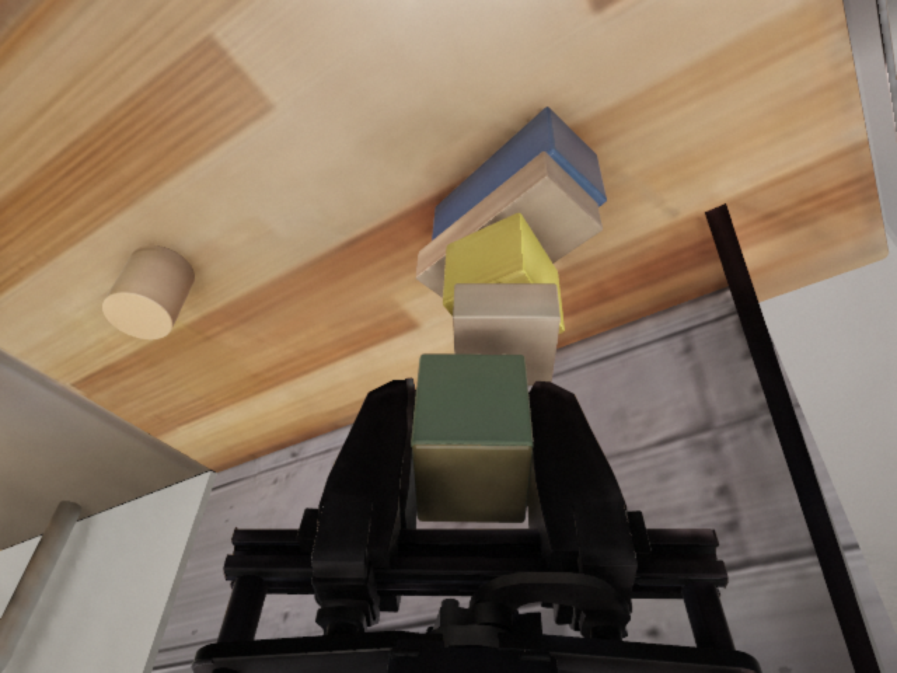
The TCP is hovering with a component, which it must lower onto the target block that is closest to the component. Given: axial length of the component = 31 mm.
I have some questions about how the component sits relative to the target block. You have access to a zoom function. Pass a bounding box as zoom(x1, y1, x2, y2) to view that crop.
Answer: zoom(340, 270, 640, 570)
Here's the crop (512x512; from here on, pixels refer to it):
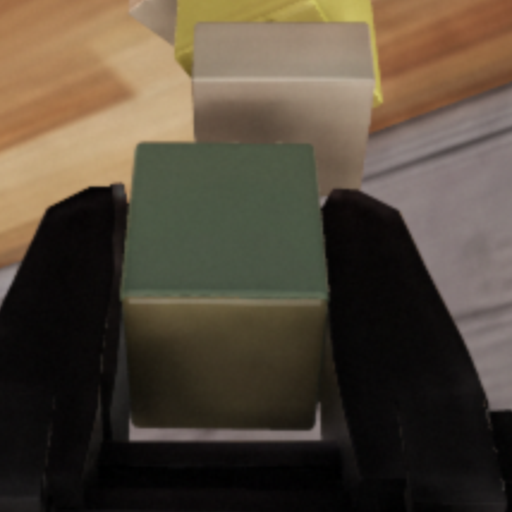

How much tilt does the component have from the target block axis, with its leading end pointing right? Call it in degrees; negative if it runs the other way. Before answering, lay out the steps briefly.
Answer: Leading end at (223, 209)
30 mm back along its center line: (223, 365)
If it were straight, that would be at (220, 380)
The difference has a component of 3.8 px right
At about 7.2 px/mm, that's 3.8 / 7.2 = 0.5 mm
Its tail end leans asin(0.5 / 30) = 1° that way, so its leading end points left
Answer: -1

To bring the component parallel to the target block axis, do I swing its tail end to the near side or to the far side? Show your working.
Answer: Leading end at (223, 209)
30 mm back along its center line: (223, 365)
If it were straight, that would be at (220, 380)
The difference has a component of 13.8 px to the near side
At about 3.58 px/mm, that's 13.8 / 3.58 = 3.9 mm
Its tail end leans asin(3.9 / 30) = 7° that way, so its leading end points to the far side
Answer: Far side

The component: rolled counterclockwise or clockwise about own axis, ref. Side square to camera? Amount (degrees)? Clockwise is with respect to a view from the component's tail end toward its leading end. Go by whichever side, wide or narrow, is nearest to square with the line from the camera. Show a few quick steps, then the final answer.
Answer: Across its leading end, its midline runs from (138, 208) to (309, 210)
Square to the camera, that would run from (138, 209) to (309, 210)
So it's rolled about 0°
Answer: 0°
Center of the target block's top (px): (280, 142)
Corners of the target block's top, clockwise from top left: (190, 80), (377, 81), (360, 198), (195, 196)
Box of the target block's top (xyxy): [190, 80, 377, 198]
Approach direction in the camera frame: [0.04, -0.74, 0.68]
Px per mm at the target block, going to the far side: 3.9
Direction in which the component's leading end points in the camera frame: [0.03, -0.64, 0.77]
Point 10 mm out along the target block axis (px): (281, 189)
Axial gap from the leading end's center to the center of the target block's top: 14.0 mm
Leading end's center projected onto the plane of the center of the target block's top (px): (225, 143)
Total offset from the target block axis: 9.3 mm
